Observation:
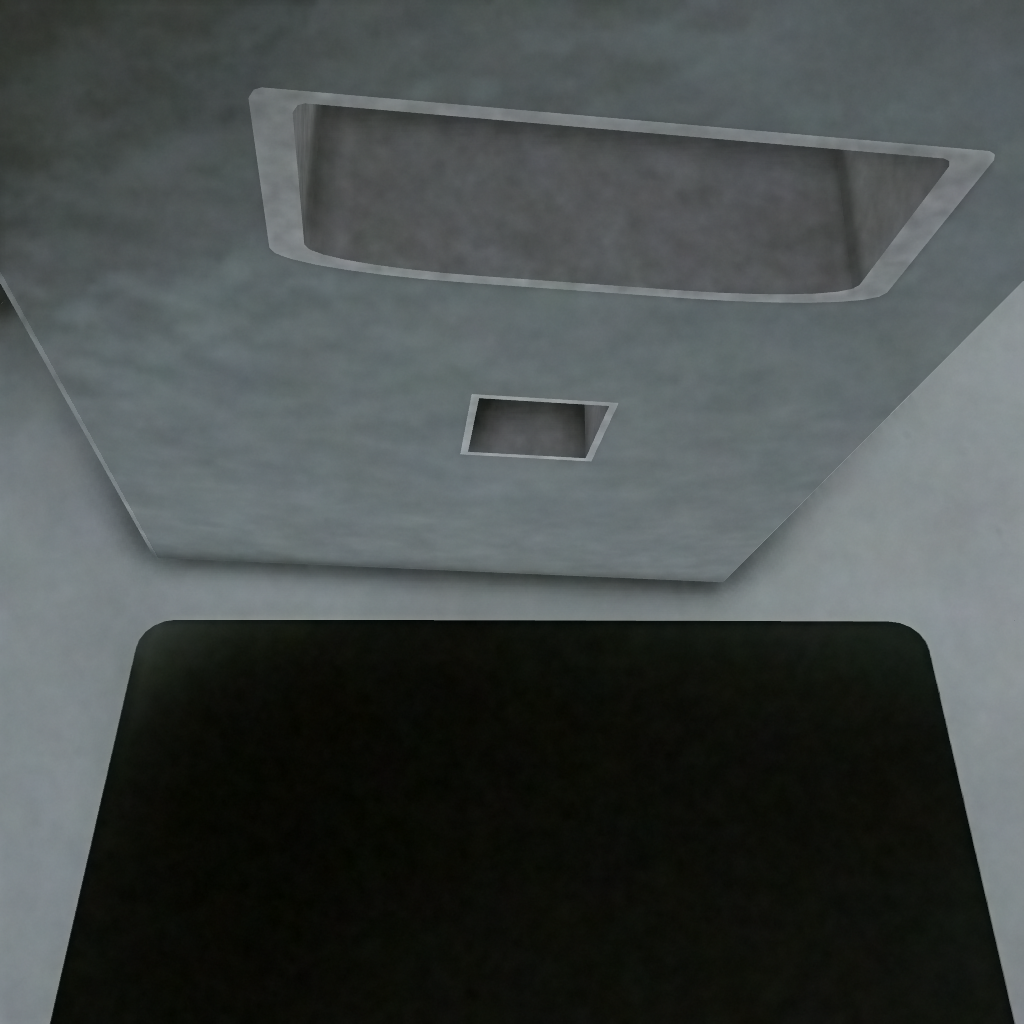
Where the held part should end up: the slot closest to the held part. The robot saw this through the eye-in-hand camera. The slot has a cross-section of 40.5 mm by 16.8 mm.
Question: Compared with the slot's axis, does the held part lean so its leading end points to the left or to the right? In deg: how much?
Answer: 0 degrees
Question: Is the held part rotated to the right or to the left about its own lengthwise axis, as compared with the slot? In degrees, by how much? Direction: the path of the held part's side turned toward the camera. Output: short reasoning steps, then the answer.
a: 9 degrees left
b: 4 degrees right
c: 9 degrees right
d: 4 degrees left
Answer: Across its leading end, its midline runs from [179, 680] to [887, 680]
Matched to the slot, that would run from [168, 656] to [870, 703]
So it's rolled about 9° to the left
=> a
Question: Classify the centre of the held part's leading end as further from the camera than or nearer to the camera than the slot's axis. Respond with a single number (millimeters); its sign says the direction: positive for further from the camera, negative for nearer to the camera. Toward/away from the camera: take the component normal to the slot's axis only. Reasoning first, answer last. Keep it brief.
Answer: Leading end at [530, 680], slot at [606, 215]
Gap along the axis ≈ 32.1 mm
Pushed straight in, it lands at [530, 191]
Its miss has a component of 26.4 px nearer to the camera
Scale that way ≈ 9.34 px/mm
Offset = 26.4 / 9.34 = 2.8 mm
=> -2.8
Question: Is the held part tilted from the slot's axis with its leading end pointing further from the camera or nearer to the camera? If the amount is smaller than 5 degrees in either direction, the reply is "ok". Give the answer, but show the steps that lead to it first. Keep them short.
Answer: If it were straight, the held part would be seen about 78° from end-on
It's seen about 64° from end-on
Its back end leans 78 - 64 = 14° nearer to the camera, so its leading end points further from the camera
=> Further
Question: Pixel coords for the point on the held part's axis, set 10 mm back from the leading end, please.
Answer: [528, 864]
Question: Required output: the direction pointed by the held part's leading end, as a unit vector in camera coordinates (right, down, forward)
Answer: [0.01, -0.83, 0.56]
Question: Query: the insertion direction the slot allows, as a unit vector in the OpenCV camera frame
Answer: [0.01, -0.93, 0.36]
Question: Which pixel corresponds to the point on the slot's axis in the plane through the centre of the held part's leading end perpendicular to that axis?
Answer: [619, 690]
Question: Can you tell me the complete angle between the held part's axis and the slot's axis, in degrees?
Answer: 13
